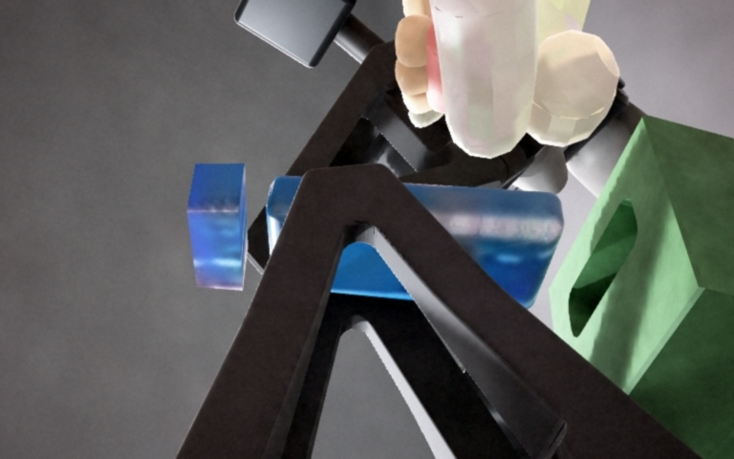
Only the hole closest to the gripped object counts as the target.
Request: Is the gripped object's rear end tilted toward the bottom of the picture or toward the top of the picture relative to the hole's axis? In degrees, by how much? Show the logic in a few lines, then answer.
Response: Leading end at [548, 253]
50 mm back along its center line: [277, 234]
If it were straight, that would be at [285, 186]
The difference has a component of 47.7 px toward the bottom of the picture
At about 5.55 px/mm, that's 47.7 / 5.55 = 8.6 mm
Its rear end leans asin(8.6 / 50) = 10° that way, so its leading end points toward the top of the picture
Final answer: Down, 10°
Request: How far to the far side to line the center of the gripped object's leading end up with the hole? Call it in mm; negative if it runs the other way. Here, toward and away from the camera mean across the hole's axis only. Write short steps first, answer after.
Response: Leading end at [548, 253], hole at [600, 269]
Gap along the axis ≈ 8.7 mm
Pushed straight in, it lands at [593, 264]
Its miss has a component of 7.7 px to the far side
Scale that way ≈ 2.0 px/mm
Offset = 7.7 / 2.0 = 3.8 mm
Final answer: -3.8
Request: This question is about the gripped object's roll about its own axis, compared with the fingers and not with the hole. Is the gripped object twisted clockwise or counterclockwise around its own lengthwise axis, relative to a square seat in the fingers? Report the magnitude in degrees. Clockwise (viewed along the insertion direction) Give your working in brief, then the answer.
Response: Across its leading end, its midline runs from [545, 234] to [552, 272]
Square in the fingers, that would run from [545, 233] to [552, 274]
So it's rolled about 6° counterclockwise
Final answer: Counterclockwise, 6°
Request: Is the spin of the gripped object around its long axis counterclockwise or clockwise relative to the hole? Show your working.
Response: Across its leading end, its midline runs from [545, 234] to [552, 272]
Matched to the hole, that would run from [544, 237] to [553, 270]
So it's rolled about 8° clockwise
Final answer: Clockwise
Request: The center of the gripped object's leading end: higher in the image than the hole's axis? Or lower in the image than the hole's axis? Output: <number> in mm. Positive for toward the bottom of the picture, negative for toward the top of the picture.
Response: -0.6
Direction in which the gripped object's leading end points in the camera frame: [0.99, 0.07, 0.07]
